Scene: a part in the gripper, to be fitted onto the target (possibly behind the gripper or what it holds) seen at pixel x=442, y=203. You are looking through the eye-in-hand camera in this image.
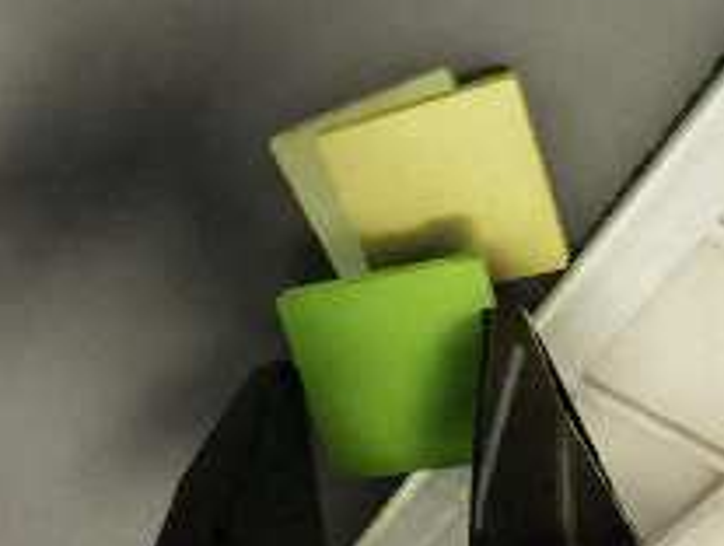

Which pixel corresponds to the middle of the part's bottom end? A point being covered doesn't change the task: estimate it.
(406, 367)
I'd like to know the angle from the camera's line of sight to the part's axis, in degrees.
28 degrees
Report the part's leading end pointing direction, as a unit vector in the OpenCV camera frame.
[0.27, -0.31, 0.91]
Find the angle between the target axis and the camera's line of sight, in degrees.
26 degrees
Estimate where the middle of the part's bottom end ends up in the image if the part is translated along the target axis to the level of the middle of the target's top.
(422, 312)
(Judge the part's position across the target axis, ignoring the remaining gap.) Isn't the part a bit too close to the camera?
No
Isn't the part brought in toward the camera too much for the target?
No
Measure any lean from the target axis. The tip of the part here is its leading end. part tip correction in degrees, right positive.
-5
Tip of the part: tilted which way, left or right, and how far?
5° to the right
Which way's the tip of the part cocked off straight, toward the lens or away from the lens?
Away
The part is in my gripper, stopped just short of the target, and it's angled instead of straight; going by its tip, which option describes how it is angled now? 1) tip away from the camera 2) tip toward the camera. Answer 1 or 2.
1
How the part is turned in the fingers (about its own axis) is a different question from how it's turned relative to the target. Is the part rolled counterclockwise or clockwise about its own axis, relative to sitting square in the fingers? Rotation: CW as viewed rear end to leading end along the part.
clockwise
